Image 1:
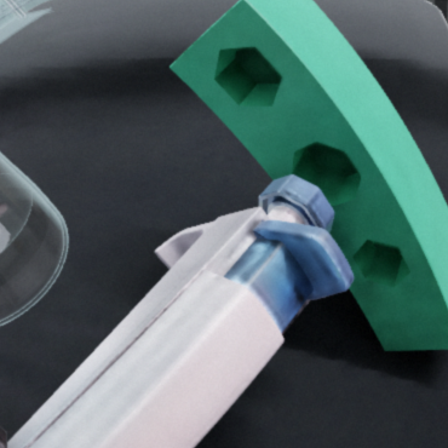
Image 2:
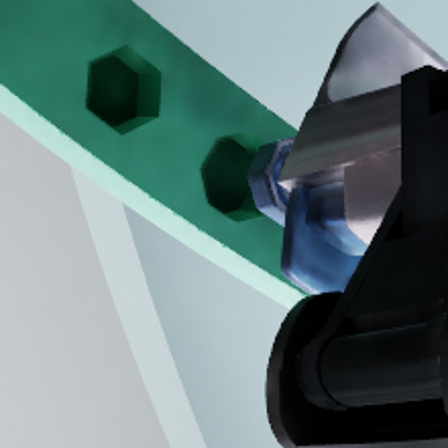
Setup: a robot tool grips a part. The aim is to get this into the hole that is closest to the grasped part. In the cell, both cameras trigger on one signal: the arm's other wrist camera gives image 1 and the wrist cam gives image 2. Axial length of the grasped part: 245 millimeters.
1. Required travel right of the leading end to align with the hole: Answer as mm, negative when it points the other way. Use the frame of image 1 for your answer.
1.9
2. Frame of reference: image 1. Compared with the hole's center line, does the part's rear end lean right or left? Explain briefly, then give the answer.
Leading end at (303, 204)
50 mm back along its center line: (176, 356)
If it were straight, that would be at (211, 369)
The difference has a component of 39.1 px left
At about 5.08 px/mm, that's 39.1 / 5.08 = 7.7 mm
Its rear end leans asin(7.7 / 50) = 9° that way, so its leading end points right
Answer: left
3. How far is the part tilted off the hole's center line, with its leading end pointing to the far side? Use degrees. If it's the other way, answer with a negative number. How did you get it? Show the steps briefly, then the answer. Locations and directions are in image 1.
If it were straight, the part would be seen about 43° from end-on
It's seen about 52° from end-on
Its rear end leans 52 - 43 = 9° to the far side, so its leading end points to the near side
Answer: -9
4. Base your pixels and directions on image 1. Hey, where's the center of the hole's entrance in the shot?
(325, 175)
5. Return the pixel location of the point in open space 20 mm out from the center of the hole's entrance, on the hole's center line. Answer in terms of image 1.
(304, 220)
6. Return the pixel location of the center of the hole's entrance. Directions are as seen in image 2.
(242, 176)
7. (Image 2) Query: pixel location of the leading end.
(282, 182)
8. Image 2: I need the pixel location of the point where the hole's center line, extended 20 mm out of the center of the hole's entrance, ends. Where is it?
(284, 180)
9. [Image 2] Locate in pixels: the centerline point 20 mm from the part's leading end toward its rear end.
(343, 171)
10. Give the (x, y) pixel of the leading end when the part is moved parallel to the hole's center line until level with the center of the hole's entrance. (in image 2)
(250, 179)
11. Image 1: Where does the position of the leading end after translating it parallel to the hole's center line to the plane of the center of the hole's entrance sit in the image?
(320, 170)
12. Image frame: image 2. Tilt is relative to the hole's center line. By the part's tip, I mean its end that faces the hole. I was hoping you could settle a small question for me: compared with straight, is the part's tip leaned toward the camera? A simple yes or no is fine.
Yes
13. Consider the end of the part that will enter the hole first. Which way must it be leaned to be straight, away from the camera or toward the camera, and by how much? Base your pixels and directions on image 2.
Away from the camera, 8°
